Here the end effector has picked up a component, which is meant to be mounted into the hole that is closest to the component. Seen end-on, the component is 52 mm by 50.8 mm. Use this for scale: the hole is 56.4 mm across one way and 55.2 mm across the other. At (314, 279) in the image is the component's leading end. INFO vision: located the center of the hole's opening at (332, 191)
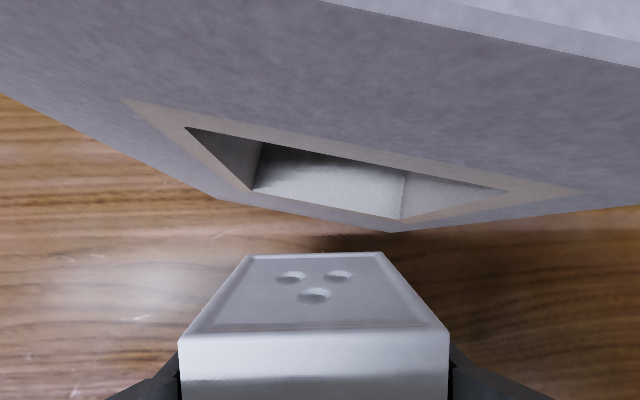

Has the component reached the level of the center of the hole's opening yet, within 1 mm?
no
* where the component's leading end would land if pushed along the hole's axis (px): (330, 196)
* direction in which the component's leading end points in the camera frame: [-0.02, -0.99, -0.11]
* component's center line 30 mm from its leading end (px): (316, 376)
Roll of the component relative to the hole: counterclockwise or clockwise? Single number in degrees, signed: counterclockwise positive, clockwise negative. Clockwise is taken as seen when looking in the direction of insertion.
0.4
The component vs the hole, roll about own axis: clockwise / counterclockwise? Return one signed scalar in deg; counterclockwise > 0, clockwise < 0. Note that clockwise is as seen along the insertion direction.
0.4
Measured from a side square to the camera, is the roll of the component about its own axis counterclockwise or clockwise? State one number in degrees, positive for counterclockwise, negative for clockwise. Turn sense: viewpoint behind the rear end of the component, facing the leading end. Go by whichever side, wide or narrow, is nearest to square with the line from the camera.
0.4
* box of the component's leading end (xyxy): [174, 250, 452, 340]
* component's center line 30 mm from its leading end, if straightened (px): (293, 395)
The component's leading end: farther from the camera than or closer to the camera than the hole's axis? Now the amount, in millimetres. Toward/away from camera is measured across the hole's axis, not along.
farther, 8 mm
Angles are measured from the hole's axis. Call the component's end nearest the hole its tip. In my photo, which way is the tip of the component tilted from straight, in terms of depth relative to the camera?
Toward the camera
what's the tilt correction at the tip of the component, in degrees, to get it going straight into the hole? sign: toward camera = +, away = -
-16.5°
